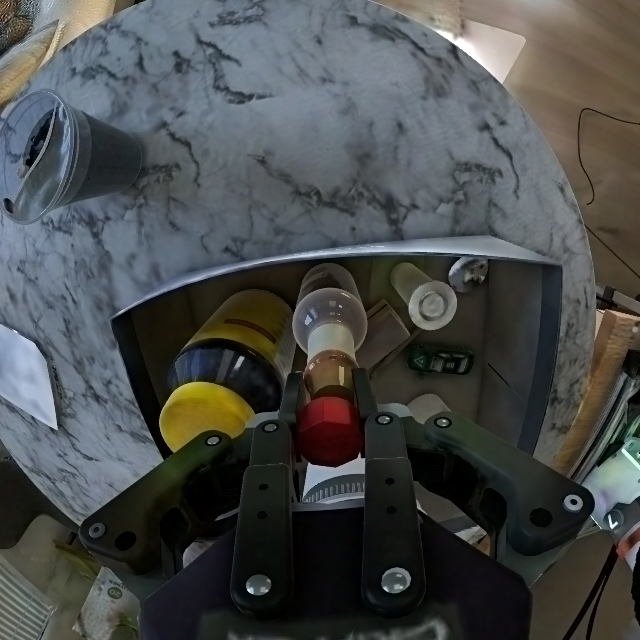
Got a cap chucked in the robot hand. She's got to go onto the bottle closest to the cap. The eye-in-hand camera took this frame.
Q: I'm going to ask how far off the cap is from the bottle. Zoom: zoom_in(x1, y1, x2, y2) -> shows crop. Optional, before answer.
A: zoom_in(270, 340, 390, 460)
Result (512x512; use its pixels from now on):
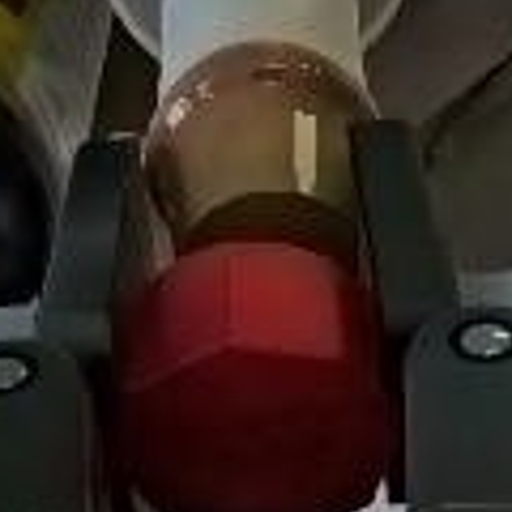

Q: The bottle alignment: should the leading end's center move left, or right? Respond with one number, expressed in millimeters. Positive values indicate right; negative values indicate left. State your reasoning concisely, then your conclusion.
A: Leading end at (252,344), bottle at (271,270)
Gap along the axis ≈ 8.1 mm
Pushed straight on, it lands at (251,291)
Its miss has a component of 20.2 px left
Scale that way ≈ 10.48 px/mm
Offset = 20.2 / 10.48 = 1.9 mm
Answer: 1.9

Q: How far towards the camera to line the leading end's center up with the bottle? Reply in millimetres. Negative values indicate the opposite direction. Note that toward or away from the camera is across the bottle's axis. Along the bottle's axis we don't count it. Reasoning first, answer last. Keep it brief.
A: Leading end at (252,344), bottle at (271,270)
Gap along the axis ≈ 8.1 mm
Pushed straight on, it lands at (251,291)
Its miss has a component of 20.9 px away from the camera
Scale that way ≈ 8.38 px/mm
Offset = 20.9 / 8.38 = 2.5 mm
Answer: 2.5

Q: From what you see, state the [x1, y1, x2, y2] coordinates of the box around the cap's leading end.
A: [124, 240, 381, 436]

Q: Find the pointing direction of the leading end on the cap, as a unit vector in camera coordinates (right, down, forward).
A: [0.01, -0.37, 0.93]

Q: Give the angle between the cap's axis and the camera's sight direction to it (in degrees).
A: 39°

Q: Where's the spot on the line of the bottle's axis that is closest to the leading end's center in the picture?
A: (273,322)
